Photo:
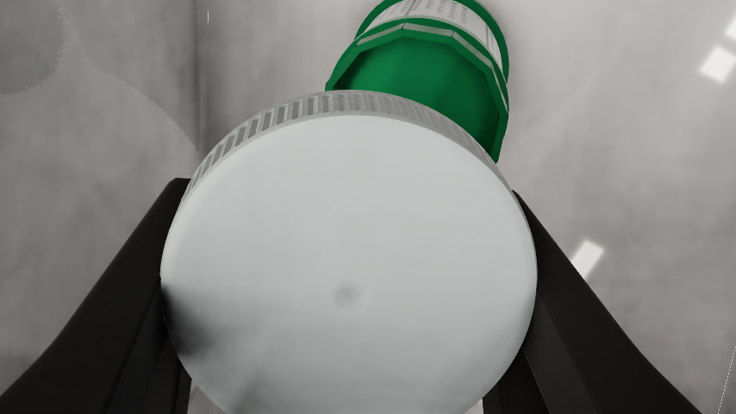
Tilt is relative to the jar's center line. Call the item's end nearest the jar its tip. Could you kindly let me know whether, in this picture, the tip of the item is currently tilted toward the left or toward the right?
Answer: The tip is tilted toward the left.
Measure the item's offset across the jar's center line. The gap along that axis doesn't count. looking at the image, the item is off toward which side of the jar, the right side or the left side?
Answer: the left side
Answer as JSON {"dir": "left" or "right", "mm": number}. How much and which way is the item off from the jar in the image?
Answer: {"dir": "left", "mm": 3}
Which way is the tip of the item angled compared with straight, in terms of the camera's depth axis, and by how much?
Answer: Away from the camera, 5°
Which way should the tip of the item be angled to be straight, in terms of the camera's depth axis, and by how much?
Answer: Toward the camera, 5°
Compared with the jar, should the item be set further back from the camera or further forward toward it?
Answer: Further forward
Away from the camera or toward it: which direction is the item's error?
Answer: Away from the camera.
